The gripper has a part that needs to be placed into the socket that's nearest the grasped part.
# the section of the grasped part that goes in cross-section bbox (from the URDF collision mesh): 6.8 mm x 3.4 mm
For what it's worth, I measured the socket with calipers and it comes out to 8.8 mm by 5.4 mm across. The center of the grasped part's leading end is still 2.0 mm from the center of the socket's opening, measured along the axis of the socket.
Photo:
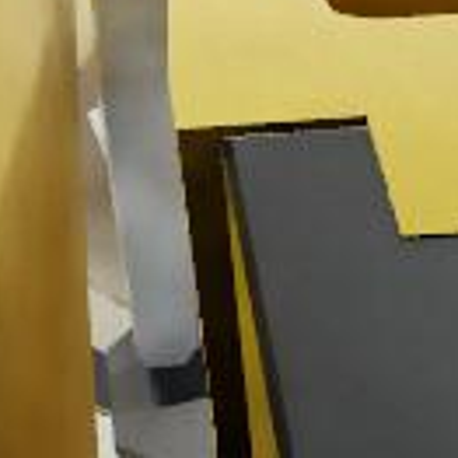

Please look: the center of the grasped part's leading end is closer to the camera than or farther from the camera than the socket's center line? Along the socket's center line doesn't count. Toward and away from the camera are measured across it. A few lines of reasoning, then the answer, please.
Leading end at (165, 352), socket at (189, 375)
Gap along the axis ≈ 2.0 mm
Pushed straight in, it lands at (170, 364)
Its miss has a component of 17.5 px farther from the camera
Scale that way ≈ 8.93 px/mm
Offset = 17.5 / 8.93 = 2.0 mm
Final answer: Farther

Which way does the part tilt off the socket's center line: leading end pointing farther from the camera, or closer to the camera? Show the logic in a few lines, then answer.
If it were straight, the part would be seen about 36° from end-on
It's seen about 29° from end-on
Its tail end leans 36 - 29 = 7° closer to the camera, so its leading end points farther from the camera
Final answer: Farther

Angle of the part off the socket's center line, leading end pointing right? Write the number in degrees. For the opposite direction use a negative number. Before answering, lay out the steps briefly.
Leading end at (165, 352)
30 mm back along its center line: (148, 167)
If it were straight, that would be at (91, 152)
The difference has a component of 48.0 px right
At about 10.69 px/mm, that's 48.0 / 10.69 = 4.5 mm
Its tail end leans asin(4.5 / 30) = 9° that way, so its leading end points left
Final answer: -9

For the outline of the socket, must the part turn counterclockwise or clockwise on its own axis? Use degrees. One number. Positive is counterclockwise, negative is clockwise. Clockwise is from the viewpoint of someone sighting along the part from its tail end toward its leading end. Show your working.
Across its leading end, its midline runs from (139, 355) to (192, 350)
Matched to the socket, that would run from (139, 356) to (191, 349)
So it's rolled about 2° clockwise
Final answer: 2
